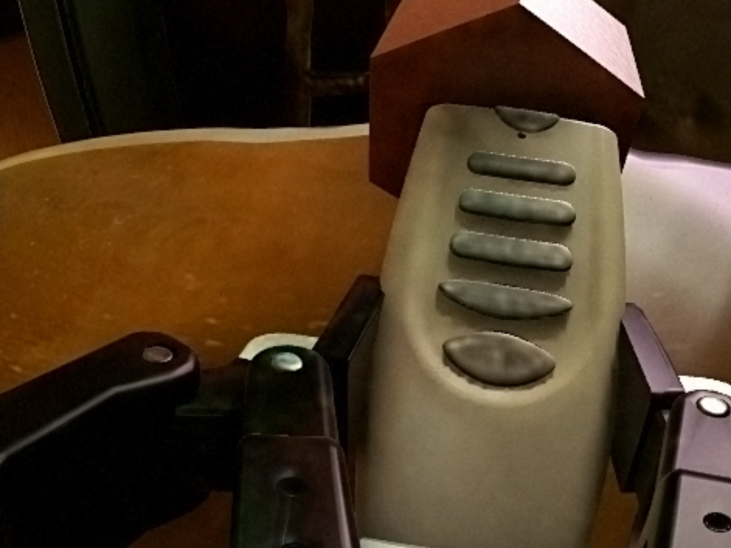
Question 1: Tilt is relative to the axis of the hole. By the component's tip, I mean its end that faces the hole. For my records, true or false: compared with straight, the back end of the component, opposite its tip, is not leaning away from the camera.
False
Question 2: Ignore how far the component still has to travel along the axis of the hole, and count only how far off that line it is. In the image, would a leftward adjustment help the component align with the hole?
Yes
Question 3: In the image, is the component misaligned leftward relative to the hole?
No
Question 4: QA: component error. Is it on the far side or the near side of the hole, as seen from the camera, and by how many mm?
Near side, 11 mm
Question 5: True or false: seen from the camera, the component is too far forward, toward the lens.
True
